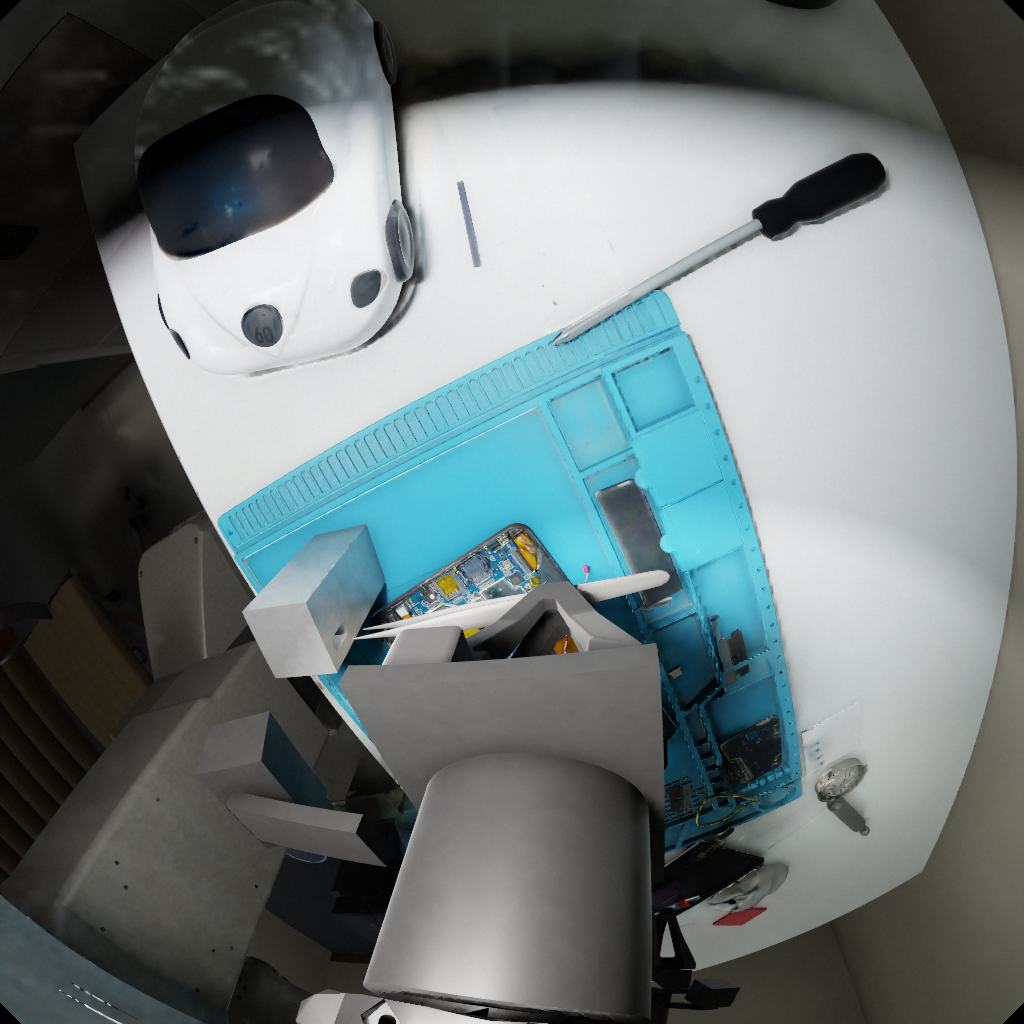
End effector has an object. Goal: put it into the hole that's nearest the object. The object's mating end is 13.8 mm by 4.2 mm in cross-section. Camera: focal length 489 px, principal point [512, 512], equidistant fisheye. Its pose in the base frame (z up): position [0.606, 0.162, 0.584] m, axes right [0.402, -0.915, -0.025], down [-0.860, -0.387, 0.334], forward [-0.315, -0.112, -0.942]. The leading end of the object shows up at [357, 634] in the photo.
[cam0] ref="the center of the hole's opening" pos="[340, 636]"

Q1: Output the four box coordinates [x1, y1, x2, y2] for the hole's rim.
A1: [332, 622, 347, 651]

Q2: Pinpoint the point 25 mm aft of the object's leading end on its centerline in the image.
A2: [410, 625]

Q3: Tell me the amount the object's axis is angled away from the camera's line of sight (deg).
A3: 65

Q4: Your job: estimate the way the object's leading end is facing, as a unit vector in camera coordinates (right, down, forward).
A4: [-0.98, 0.21, 0.07]

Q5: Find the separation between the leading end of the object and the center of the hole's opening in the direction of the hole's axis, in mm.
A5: 11.4

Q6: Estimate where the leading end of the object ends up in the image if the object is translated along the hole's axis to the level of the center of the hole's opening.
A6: [335, 637]

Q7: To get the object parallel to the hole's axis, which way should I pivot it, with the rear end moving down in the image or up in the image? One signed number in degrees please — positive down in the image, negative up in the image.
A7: 1

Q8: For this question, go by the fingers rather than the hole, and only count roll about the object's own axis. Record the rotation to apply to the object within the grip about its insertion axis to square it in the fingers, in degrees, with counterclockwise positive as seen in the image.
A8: +19°

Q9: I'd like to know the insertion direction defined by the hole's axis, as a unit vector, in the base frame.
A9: [-0.59, 0.80, 0.00]

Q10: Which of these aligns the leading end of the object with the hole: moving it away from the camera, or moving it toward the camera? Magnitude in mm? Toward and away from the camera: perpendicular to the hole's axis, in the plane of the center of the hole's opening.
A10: 4.6 mm away

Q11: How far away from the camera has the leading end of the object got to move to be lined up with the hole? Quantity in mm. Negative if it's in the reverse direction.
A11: 4.6

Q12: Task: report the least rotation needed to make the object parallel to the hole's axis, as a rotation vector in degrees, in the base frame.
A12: [-1, -1, 0]

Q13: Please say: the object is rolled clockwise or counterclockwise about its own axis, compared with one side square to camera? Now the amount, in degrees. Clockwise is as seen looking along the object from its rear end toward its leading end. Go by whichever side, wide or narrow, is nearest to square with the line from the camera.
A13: 15° counterclockwise

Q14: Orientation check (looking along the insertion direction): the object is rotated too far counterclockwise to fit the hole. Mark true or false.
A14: False

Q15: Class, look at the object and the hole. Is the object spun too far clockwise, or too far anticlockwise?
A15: clockwise
